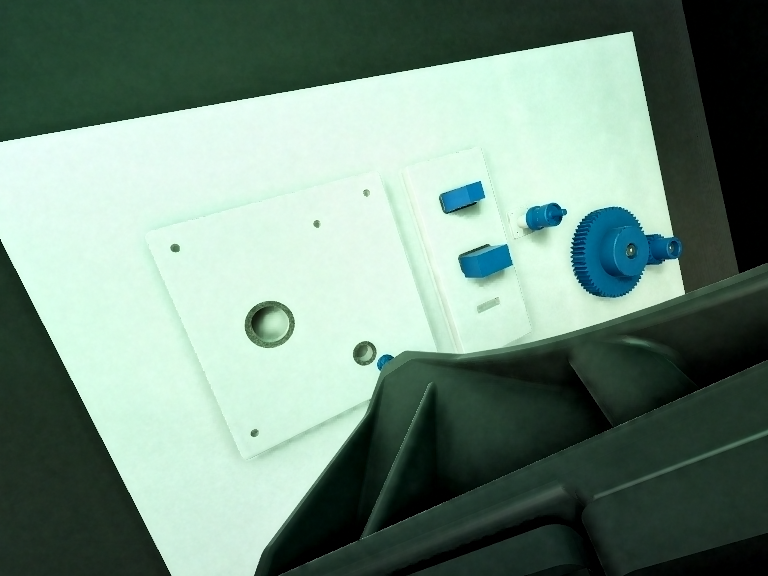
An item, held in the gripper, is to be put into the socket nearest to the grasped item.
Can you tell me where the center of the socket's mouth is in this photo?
(364, 353)
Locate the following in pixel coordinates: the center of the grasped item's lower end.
(385, 363)
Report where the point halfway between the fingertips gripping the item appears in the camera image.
(407, 369)
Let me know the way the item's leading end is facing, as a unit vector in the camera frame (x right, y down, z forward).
[-0.32, -0.05, 0.95]
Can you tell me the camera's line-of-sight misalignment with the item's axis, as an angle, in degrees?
25 degrees
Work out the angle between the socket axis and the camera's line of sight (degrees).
20 degrees
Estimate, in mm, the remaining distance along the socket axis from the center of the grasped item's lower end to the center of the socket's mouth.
29.1 mm
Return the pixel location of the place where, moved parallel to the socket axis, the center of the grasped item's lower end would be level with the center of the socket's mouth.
(367, 349)
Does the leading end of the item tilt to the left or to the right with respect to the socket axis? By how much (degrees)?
Can't tell exactly from this view: probably between 27 degrees left and 14 degrees right. I'd look again from closer, or from another side.
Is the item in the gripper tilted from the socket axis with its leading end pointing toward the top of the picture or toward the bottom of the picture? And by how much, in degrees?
Hard to tell from this view: somewhere between 23 degrees up and 19 degrees down. A closer look or another angle would help.
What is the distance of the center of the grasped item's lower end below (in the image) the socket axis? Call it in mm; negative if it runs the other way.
-2.1
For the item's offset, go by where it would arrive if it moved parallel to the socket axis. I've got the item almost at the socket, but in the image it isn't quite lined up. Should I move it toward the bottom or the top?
bottom
